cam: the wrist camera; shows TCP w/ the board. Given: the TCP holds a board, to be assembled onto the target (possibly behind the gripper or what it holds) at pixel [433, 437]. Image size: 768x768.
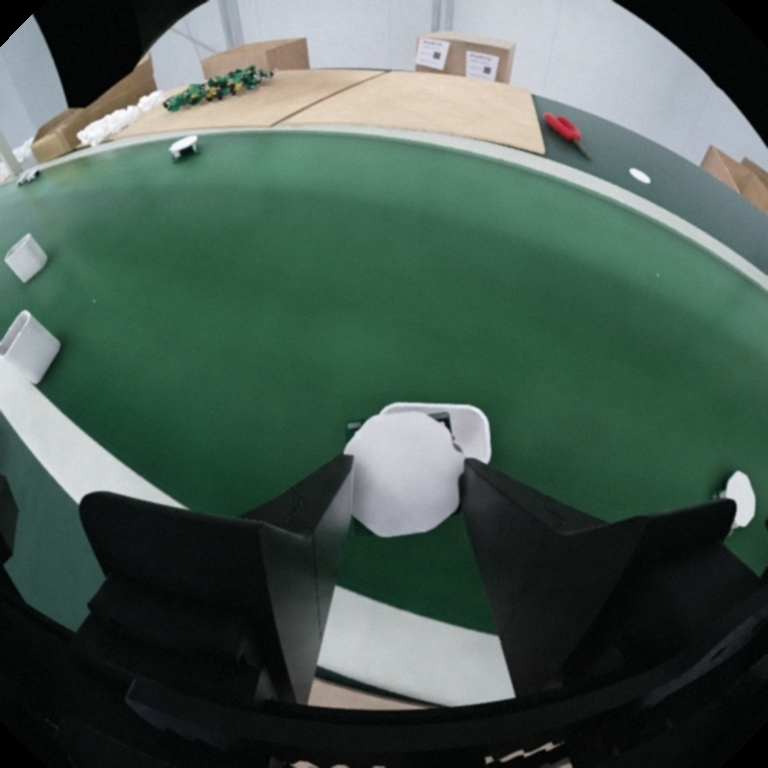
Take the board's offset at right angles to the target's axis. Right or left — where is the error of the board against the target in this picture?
Left
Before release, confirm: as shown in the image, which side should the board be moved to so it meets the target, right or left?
Right
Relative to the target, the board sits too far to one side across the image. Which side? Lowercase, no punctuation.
left
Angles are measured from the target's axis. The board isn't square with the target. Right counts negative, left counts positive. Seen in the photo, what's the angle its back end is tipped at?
-8°
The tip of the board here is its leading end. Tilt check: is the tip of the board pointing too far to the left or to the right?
left
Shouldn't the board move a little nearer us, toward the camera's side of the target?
No
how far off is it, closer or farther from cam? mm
closer, 17.7 mm
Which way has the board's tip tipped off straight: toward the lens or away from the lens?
Away from the lens, by 11°.
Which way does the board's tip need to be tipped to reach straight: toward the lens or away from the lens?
Toward the lens, by 11°.
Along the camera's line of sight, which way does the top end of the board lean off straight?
Toward the camera
